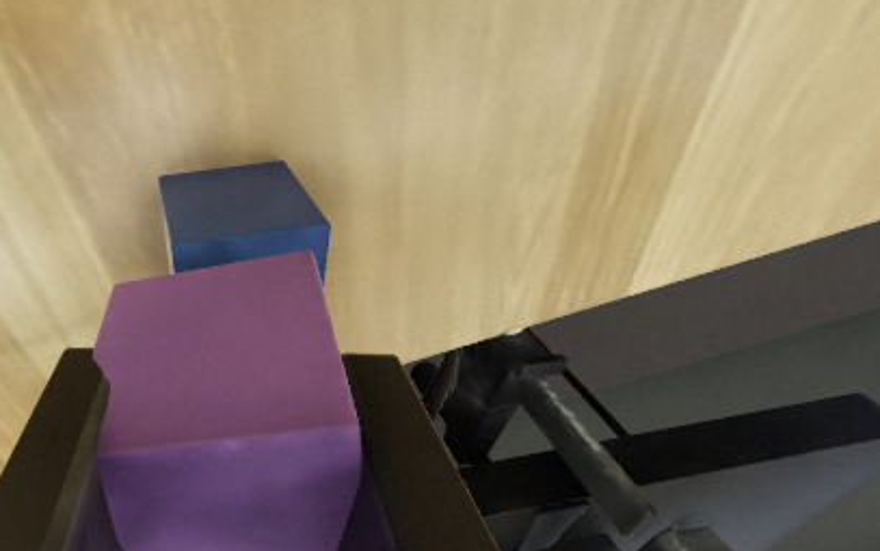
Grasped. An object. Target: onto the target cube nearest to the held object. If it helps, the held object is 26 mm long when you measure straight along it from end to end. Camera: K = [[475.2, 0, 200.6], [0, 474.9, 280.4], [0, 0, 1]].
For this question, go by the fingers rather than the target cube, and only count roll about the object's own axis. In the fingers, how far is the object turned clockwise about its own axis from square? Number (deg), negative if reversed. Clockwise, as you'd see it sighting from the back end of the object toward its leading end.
-13

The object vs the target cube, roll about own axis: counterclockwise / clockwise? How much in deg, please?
Counterclockwise, 10°

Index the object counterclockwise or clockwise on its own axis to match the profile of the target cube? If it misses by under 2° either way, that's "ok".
Clockwise

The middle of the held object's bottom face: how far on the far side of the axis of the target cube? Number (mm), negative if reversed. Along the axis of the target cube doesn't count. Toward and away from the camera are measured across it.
-6.9

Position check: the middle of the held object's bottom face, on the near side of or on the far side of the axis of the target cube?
Near side

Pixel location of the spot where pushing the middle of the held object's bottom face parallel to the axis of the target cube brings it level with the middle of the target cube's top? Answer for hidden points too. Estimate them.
[211, 278]

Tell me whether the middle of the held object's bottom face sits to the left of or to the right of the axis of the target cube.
Left

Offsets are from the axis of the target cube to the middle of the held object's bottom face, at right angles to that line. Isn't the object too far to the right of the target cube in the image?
No

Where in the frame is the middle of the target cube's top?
[252, 297]

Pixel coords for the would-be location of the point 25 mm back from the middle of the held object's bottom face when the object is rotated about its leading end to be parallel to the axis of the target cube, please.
[281, 515]

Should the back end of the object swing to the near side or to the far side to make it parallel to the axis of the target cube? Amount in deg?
Far side, 4°

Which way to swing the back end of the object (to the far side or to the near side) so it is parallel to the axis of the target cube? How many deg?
Far side, 4°

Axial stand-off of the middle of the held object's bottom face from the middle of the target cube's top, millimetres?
14.0 mm

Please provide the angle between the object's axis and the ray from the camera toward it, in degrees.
44°

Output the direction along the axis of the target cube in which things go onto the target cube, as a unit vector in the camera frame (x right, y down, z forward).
[-0.16, -0.60, 0.78]

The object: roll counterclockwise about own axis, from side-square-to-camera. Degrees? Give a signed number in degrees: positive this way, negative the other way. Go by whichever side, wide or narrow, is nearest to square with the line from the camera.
+11

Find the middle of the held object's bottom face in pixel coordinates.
[229, 338]

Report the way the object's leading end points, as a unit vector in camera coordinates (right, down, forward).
[0.04, -0.60, 0.80]
